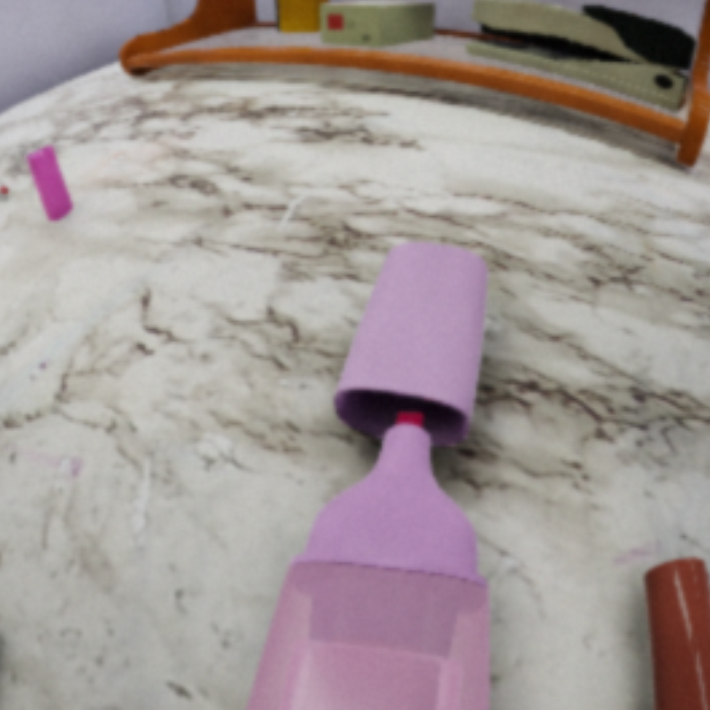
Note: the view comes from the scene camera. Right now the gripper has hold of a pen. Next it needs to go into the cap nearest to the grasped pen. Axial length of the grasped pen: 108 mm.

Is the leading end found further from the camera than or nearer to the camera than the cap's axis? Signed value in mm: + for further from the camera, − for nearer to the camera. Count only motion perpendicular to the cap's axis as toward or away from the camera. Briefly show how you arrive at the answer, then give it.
Leading end at [411, 412], cap at [400, 419]
Gap along the axis ≈ 1.1 mm
Pushed straight in, it lands at [412, 407]
Its miss has a component of 14.0 px nearer to the camera
Scale that way ≈ 3.43 px/mm
Offset = 14.0 / 3.43 = 4.1 mm
=> -4.1

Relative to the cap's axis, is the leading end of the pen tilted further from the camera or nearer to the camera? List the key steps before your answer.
If it were straight, the pen would be seen about 55° from end-on
It's seen about 45° from end-on
Its rear end leans 55 - 45 = 10° nearer to the camera, so its leading end points further from the camera
=> further
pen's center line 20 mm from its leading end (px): [397, 517]
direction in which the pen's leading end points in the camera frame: [0.13, -0.66, 0.74]
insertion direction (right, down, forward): [0.22, -0.76, 0.61]
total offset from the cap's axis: 4.3 mm
